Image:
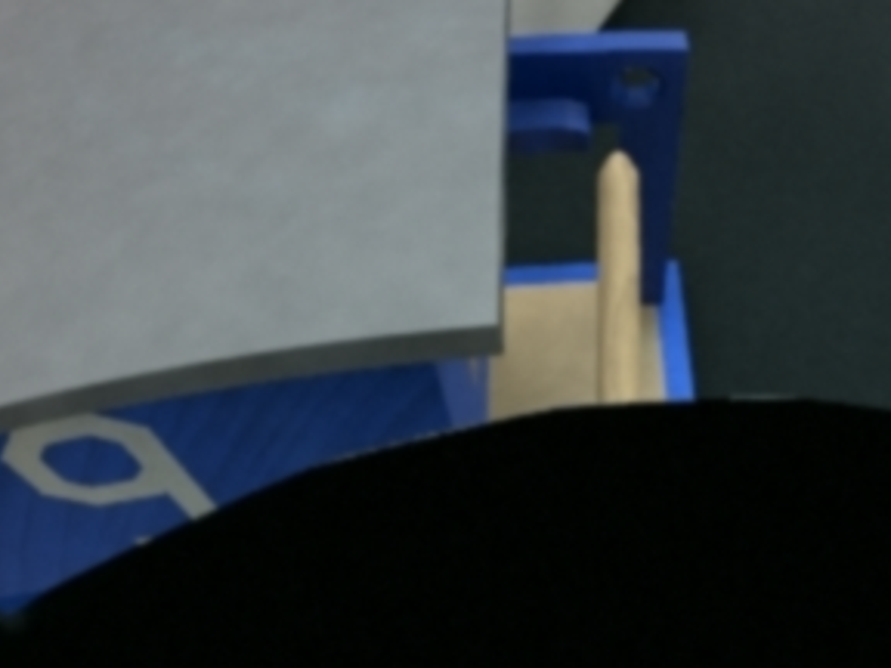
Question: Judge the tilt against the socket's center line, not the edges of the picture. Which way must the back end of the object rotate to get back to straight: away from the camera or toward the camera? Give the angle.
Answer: Toward the camera, 10.3°
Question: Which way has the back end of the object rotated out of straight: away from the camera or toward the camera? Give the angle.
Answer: Away from the camera, 10.3°
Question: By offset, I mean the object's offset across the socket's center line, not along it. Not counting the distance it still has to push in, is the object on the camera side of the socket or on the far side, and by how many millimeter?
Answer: On the camera side, 2.5 mm.
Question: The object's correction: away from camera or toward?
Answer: Away from the camera.
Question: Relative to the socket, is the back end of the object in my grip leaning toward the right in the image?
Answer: No
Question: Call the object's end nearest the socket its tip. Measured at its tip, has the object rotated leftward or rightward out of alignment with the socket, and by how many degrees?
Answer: Rightward, 4.2°
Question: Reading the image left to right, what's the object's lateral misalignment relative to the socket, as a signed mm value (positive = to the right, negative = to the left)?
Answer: -5.7 mm
